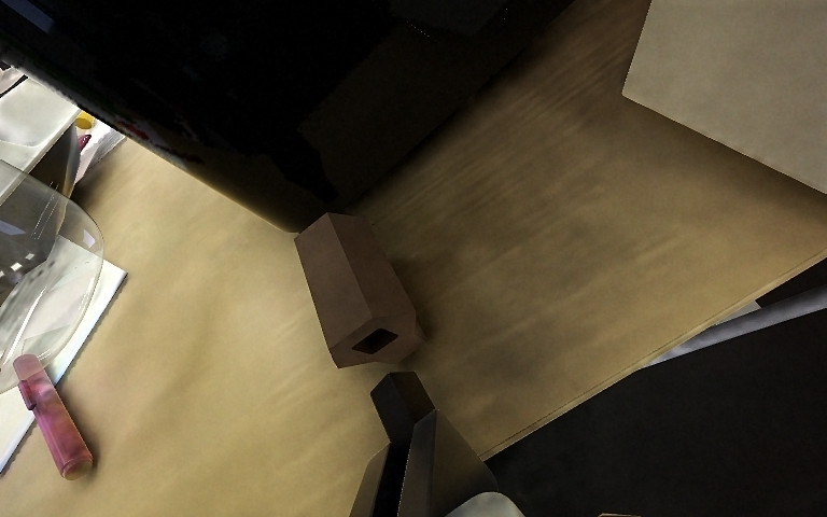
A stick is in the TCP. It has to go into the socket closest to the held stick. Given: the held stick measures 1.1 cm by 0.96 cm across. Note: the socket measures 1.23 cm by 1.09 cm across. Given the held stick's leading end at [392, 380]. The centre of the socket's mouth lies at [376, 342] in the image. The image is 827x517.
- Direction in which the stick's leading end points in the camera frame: [-0.48, -0.64, 0.60]
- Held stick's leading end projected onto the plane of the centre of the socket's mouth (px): [376, 342]
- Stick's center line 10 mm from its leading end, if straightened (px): [407, 416]

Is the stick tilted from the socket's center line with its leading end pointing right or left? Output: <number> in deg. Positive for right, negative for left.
-3

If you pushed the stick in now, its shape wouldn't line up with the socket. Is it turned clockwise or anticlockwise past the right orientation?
It's turned anticlockwise past it.

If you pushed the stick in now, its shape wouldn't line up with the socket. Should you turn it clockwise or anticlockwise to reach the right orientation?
Turn it clockwise.

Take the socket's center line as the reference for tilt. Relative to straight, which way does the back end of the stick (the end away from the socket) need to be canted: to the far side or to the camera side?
Far side
